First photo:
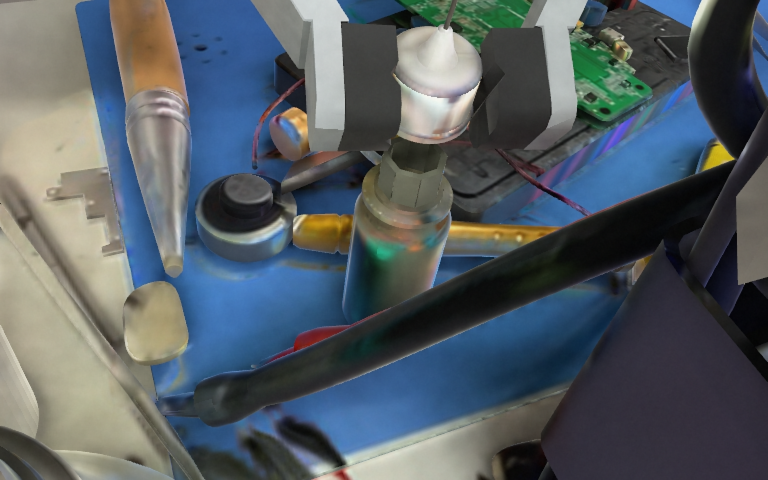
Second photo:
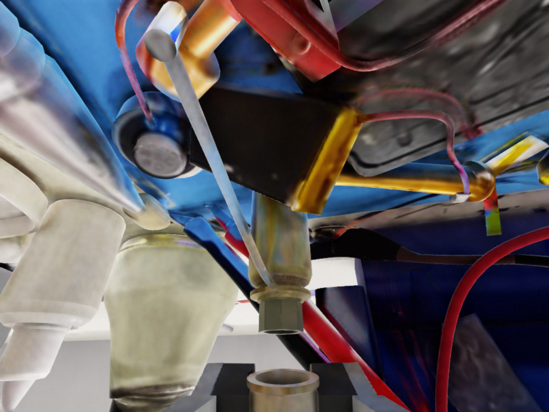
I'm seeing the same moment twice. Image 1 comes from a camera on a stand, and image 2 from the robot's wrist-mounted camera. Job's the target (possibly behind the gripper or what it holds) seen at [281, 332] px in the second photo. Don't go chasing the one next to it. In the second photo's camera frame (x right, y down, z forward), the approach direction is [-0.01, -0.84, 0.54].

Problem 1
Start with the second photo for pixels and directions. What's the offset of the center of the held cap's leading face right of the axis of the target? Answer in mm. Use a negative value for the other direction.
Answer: 0.3
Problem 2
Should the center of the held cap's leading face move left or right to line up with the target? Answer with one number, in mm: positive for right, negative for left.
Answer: -0.3
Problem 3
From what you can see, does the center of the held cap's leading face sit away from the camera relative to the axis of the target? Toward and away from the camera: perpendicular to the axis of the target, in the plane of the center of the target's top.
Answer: no
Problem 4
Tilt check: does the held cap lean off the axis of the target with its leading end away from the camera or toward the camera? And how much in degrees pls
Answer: 10 deg toward
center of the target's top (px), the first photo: (415, 155)
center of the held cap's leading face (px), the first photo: (422, 104)
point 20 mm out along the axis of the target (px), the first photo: (432, 75)
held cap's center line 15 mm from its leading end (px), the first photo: (439, 47)
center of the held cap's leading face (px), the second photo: (282, 376)
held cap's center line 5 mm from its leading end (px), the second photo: (283, 398)
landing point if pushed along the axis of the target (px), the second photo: (281, 331)
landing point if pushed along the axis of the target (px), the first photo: (414, 147)
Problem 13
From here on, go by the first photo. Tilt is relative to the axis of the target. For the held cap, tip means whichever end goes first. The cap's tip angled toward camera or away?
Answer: away
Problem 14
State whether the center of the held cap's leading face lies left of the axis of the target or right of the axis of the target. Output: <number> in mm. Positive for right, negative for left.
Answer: -0.6
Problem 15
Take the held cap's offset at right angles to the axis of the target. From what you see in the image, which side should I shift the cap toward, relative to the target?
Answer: The right
